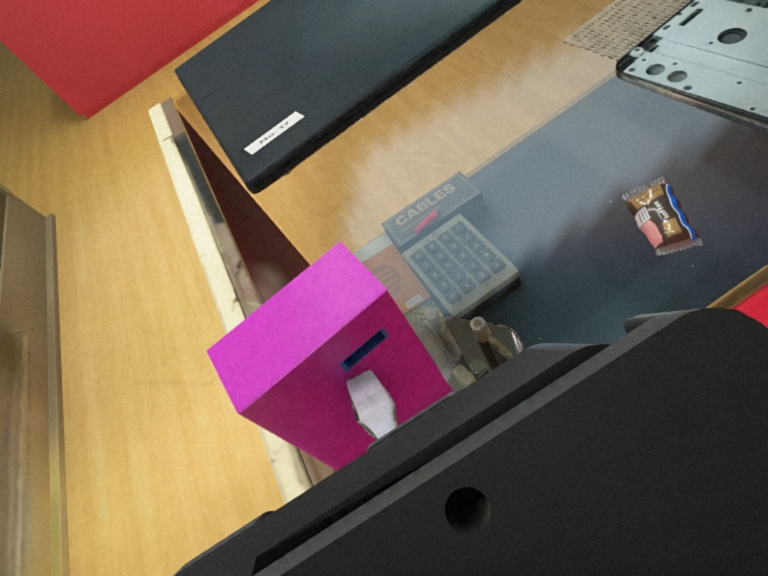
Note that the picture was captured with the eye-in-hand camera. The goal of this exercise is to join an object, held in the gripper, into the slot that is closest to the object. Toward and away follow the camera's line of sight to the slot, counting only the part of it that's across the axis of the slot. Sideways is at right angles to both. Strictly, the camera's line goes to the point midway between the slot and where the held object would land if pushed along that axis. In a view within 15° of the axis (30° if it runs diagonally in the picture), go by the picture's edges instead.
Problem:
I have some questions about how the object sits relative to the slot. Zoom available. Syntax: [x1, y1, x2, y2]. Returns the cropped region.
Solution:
[250, 270, 430, 450]
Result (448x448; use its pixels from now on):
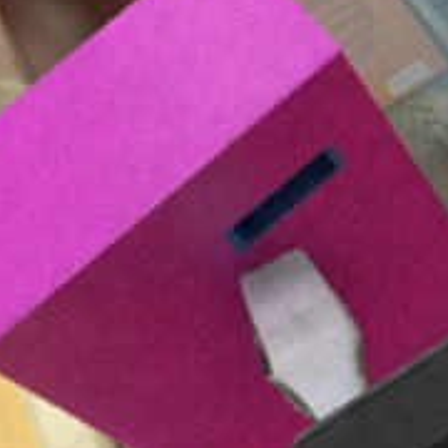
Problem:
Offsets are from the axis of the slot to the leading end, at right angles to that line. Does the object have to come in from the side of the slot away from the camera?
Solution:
Yes
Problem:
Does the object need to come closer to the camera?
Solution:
Yes.
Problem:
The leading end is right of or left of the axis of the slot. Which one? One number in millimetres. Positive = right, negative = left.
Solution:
-7
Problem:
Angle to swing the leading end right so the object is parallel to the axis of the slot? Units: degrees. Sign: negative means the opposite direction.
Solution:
-9
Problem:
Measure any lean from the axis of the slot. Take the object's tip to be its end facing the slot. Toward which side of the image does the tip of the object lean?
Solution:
Right
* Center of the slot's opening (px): (285, 198)
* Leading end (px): (267, 259)
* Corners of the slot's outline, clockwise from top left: (230, 229), (324, 149), (338, 168), (246, 246)
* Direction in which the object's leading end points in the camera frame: [-0.41, -0.62, 0.67]
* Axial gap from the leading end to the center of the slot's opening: 2 mm
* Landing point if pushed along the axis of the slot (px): (261, 251)
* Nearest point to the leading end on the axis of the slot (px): (291, 206)
